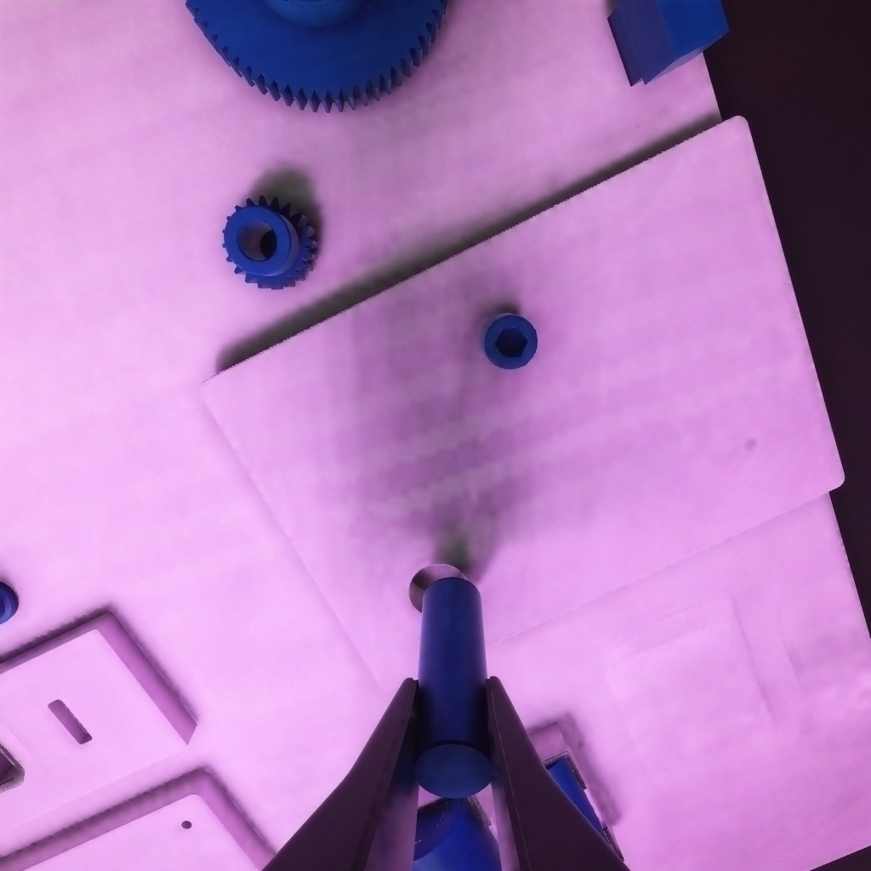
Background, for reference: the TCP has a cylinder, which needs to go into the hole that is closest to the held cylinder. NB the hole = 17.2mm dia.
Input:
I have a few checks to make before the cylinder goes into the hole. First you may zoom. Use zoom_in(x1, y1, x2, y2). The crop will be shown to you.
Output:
zoom_in(300, 450, 640, 790)
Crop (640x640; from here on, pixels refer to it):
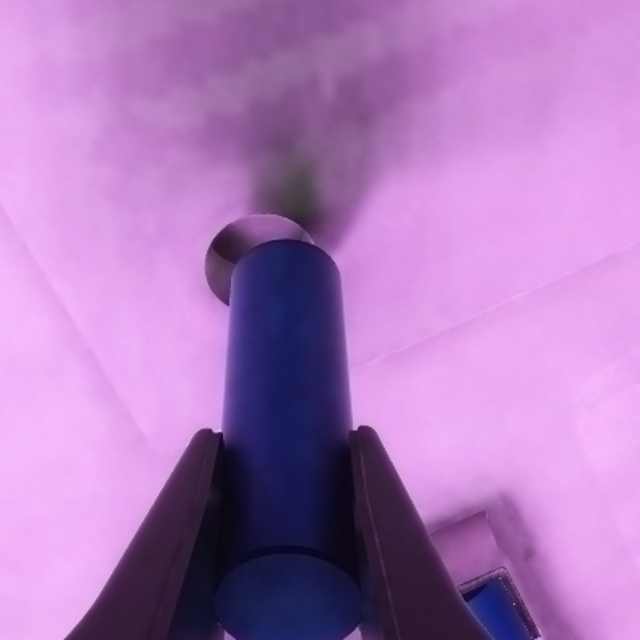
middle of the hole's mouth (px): [261, 265]
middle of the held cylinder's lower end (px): [286, 281]
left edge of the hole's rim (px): [205, 274]
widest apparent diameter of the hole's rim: 112 px
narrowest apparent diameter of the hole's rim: 99 px
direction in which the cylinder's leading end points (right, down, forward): [0.02, -0.38, 0.92]
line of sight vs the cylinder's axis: 39 degrees
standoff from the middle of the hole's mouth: 9.3 mm
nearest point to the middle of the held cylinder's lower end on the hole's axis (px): [266, 299]
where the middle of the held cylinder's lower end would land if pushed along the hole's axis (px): [280, 248]
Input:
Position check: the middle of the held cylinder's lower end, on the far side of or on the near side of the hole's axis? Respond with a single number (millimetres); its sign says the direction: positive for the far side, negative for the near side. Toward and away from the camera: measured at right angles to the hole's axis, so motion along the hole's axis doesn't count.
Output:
-2.3
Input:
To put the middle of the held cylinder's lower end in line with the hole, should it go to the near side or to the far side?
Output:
far side
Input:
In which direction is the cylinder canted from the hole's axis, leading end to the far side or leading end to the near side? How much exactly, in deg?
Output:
6 degrees to the near side
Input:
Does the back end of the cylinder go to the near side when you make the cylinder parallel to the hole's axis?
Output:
yes
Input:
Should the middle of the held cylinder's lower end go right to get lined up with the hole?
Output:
no
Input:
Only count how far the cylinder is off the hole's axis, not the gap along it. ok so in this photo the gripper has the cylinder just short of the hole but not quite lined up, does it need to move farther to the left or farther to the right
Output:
farther to the left
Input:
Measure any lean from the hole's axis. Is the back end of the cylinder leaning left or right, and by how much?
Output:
Left, 6°
